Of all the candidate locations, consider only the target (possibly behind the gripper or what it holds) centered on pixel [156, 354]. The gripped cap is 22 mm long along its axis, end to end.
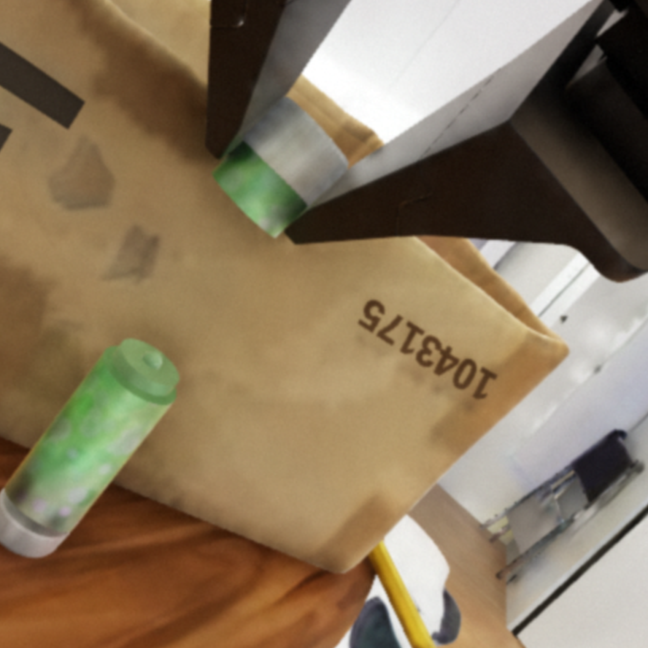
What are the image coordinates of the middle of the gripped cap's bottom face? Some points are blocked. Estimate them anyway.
(243, 205)
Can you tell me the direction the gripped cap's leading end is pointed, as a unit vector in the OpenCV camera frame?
[-0.73, 0.67, 0.14]
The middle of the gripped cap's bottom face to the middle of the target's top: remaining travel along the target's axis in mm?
37.6 mm
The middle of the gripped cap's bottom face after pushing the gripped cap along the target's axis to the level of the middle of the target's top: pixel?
(140, 336)
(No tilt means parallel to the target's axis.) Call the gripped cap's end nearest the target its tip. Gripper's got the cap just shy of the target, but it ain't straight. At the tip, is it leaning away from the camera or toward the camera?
Toward
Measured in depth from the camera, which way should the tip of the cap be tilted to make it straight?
Away from the camera
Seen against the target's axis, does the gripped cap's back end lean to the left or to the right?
right
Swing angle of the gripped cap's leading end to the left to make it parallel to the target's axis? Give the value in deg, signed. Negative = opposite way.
-7
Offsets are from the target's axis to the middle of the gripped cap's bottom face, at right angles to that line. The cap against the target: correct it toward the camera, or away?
toward the camera
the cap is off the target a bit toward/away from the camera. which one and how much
away, 2.6 mm
